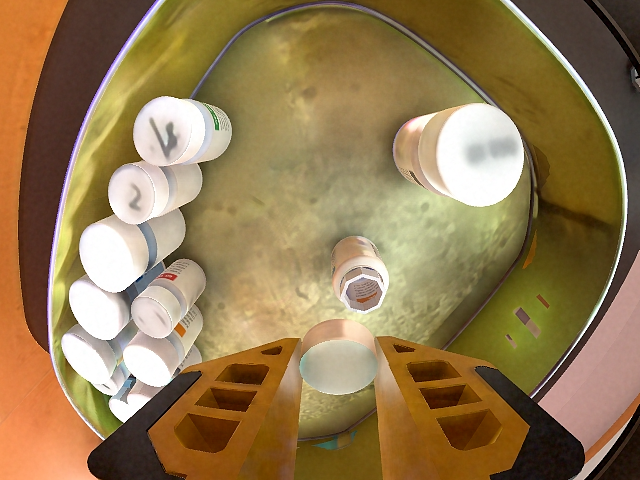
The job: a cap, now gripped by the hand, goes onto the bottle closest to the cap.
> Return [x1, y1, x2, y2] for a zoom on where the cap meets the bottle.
[240, 190, 420, 370]
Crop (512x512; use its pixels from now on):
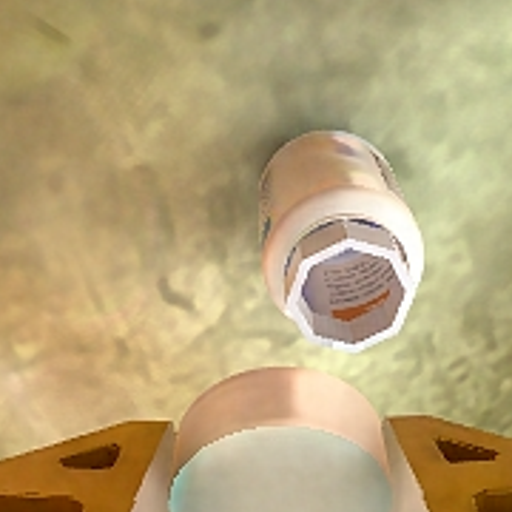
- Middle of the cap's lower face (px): (280, 447)
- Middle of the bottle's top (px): (352, 298)
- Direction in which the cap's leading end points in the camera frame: [0.04, -0.34, 0.94]
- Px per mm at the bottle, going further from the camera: 6.0
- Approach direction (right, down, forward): [0.02, -0.31, 0.95]
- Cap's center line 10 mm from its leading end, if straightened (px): (283, 504)
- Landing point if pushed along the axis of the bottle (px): (272, 322)
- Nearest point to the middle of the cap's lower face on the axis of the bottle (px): (381, 419)
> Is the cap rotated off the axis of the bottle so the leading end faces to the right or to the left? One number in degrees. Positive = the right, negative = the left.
2
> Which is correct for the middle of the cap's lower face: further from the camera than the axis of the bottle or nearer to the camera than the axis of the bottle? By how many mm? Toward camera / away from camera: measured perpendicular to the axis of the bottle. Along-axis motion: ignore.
Further, 1.9 mm
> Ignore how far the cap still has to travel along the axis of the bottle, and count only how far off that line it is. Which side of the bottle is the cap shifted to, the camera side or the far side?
The far side, 1.9 mm.
